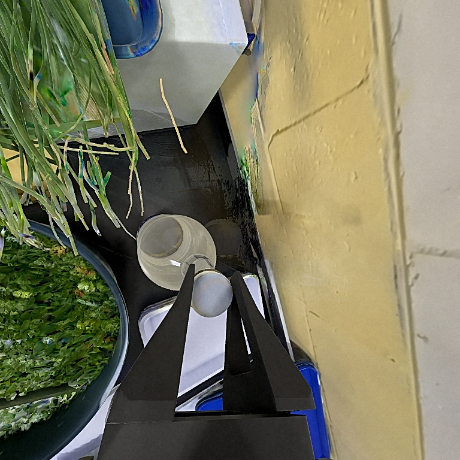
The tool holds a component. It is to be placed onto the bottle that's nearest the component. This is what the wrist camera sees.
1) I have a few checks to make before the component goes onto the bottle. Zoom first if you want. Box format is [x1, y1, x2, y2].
[160, 220, 260, 320]
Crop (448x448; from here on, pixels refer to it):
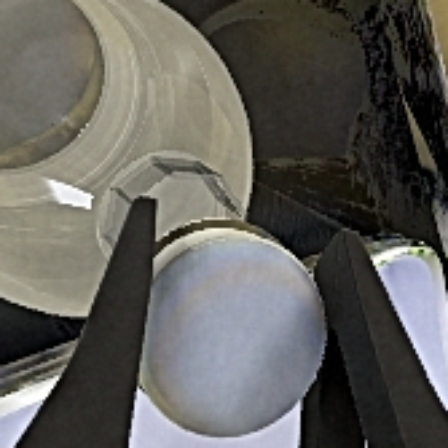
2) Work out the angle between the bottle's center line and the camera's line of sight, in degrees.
24.8
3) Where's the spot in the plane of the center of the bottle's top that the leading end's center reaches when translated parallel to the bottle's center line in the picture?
[181, 280]
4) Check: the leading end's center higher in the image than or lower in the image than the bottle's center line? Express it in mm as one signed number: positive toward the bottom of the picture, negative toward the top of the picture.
+8.6
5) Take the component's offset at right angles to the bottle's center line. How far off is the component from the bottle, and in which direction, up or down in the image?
8.6 mm down
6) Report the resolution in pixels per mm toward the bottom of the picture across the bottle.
5.1
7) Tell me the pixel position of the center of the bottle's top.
[186, 235]
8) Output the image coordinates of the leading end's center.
[215, 315]
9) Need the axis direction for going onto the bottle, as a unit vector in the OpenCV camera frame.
[-0.45, -0.08, 0.89]
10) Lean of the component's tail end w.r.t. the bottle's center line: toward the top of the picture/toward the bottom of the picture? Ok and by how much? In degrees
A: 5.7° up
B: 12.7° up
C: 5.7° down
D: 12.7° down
B
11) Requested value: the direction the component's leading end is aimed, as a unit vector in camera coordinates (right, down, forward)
[-0.27, 0.14, 0.95]
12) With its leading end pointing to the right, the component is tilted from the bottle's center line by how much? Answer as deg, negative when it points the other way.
+10.2
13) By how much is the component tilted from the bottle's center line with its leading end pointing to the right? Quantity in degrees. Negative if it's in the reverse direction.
+10.2
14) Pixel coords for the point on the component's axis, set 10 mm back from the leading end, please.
[225, 326]
